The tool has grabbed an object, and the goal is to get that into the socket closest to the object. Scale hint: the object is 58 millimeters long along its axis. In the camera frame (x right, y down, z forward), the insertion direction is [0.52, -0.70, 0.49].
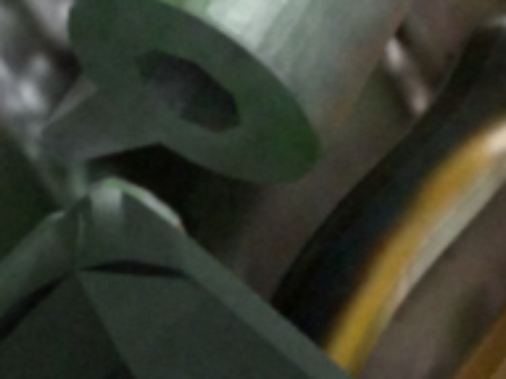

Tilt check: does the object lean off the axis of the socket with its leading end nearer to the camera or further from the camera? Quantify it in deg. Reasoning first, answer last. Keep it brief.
Leading end at [143, 208]
10 mm back along its center line: [94, 284]
If it were straight, that would be at [94, 283]
The difference has a component of 0.7 px further from the camera
At about 2.86 px/mm, that's 0.7 / 2.86 = 0.2 mm
Its tail end leans asin(0.2 / 10) = 1° that way, so its leading end points nearer to the camera
So: nearer, 1 degree
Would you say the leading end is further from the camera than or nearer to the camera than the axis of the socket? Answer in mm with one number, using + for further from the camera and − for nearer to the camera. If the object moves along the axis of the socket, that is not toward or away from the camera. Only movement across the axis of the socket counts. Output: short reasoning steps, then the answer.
Leading end at [143, 208], socket at [187, 91]
Gap along the axis ≈ 16.9 mm
Pushed straight in, it lands at [219, 92]
Its miss has a component of 16.9 px nearer to the camera
Scale that way ≈ 3.8 px/mm
Offset = 16.9 / 3.8 = 4.4 mm
So: -4.4
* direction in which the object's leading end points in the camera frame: [0.52, -0.71, 0.47]
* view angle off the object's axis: 70 degrees
